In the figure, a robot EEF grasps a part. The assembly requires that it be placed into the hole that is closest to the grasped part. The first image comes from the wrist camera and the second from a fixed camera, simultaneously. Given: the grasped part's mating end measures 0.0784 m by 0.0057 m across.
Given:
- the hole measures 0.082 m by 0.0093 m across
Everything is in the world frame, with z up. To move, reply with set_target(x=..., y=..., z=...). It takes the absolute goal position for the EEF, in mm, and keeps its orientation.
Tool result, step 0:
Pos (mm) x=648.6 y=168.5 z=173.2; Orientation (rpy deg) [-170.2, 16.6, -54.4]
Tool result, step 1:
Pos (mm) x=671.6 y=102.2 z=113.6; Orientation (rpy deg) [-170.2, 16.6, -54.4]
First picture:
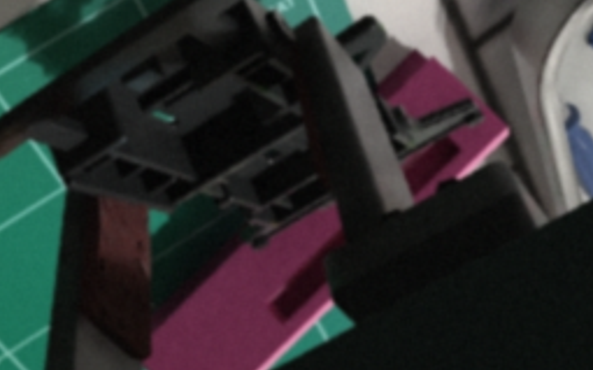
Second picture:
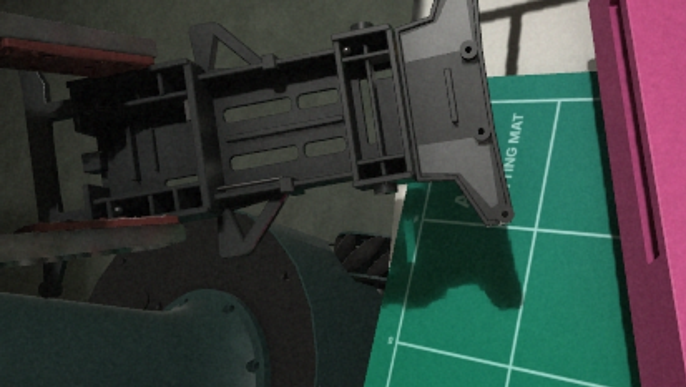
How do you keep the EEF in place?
set_target(x=671.6, y=102.2, z=113.6)
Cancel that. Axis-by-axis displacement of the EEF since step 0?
x=23.0 y=-66.3 z=-59.6
